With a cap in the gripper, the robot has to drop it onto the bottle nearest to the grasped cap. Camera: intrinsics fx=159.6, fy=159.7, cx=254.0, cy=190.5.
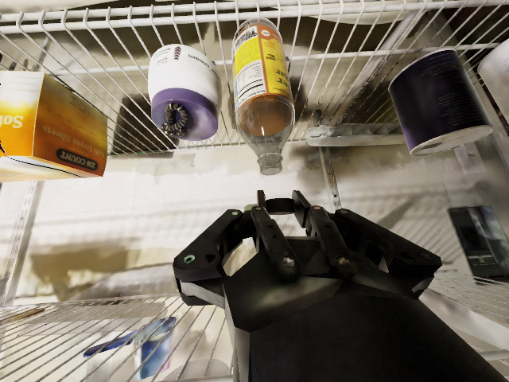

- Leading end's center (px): [279, 200]
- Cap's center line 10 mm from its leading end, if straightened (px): [280, 210]
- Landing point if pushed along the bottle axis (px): [275, 170]
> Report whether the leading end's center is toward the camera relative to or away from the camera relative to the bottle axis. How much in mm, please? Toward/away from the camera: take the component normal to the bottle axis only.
Unclear from this view: probably between 13 mm toward and 0 mm. I'd look again from closer, or from another side.
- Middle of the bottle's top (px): [271, 172]
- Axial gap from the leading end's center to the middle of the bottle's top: 33 mm
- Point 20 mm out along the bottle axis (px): [272, 189]
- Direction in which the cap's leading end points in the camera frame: [-0.01, -0.97, 0.25]
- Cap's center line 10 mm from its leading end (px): [279, 210]
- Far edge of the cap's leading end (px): [279, 203]
